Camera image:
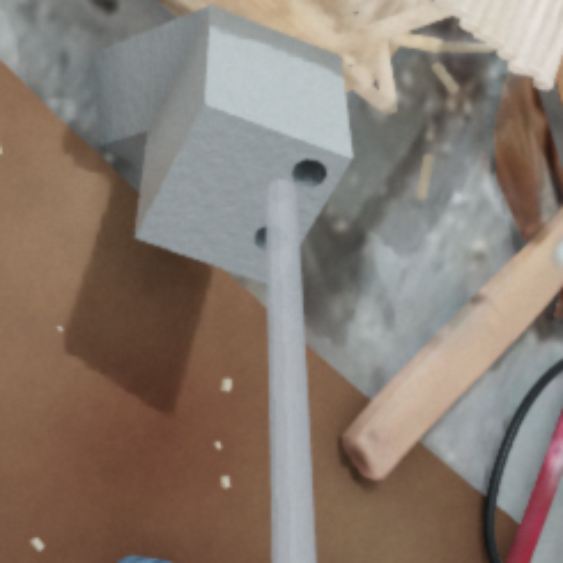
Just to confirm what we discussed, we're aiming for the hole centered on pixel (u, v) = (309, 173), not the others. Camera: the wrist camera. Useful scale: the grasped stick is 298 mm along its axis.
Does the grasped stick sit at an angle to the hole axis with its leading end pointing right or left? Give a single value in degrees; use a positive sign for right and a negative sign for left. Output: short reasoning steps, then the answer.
Leading end at (280, 191)
50 mm back along its center line: (286, 342)
If it were straight, that would be at (284, 341)
The difference has a component of 1.7 px right
At about 5.19 px/mm, that's 1.7 / 5.19 = 0.3 mm
Its back end leans asin(0.3 / 50) = 0° that way
Answer: 0
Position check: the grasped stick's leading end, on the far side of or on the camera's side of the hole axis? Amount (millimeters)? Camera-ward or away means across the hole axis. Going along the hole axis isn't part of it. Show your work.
Leading end at (280, 191), hole at (309, 173)
Gap along the axis ≈ 1.7 mm
Pushed straight in, it lands at (280, 186)
Its miss has a component of 11.8 px away from the camera
Scale that way ≈ 3.55 px/mm
Offset = 11.8 / 3.55 = 3.3 mm
Answer: 3.3 mm to the far side
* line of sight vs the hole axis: 36°
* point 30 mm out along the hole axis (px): (314, 256)
